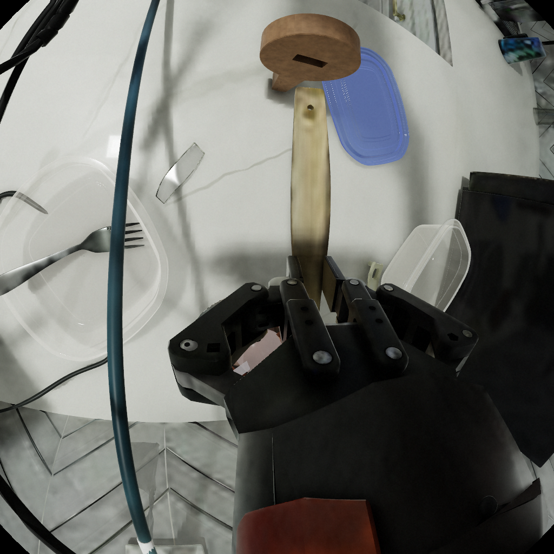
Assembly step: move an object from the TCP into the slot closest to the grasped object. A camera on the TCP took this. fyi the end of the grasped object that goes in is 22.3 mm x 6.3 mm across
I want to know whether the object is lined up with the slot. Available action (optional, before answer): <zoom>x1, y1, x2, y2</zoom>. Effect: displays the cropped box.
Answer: <zoom>210, 30, 410, 230</zoom>
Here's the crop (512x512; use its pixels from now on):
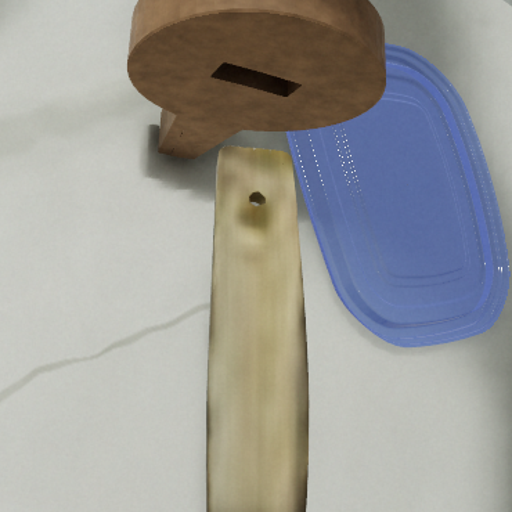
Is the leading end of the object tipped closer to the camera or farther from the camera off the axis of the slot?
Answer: farther
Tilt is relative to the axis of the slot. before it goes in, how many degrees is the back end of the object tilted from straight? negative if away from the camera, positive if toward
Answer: +11°
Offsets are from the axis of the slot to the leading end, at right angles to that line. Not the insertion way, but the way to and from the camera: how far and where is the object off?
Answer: 5 mm too close to the camera
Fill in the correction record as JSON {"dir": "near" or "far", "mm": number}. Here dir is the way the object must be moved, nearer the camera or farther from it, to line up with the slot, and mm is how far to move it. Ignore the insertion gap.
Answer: {"dir": "far", "mm": 5}
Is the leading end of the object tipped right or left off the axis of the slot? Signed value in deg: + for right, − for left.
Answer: -1
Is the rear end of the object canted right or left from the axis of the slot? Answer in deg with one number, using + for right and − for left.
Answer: 1
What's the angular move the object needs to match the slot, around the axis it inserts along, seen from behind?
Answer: 17 degrees clockwise
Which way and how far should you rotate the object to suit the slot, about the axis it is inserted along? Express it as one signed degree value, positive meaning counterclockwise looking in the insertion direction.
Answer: -17°
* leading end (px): [254, 152]
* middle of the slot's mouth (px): [256, 80]
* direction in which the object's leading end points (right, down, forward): [0.06, -0.99, -0.11]
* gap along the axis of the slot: 30 mm
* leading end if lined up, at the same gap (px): [252, 158]
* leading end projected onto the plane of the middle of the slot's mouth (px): [258, 72]
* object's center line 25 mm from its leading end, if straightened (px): [251, 226]
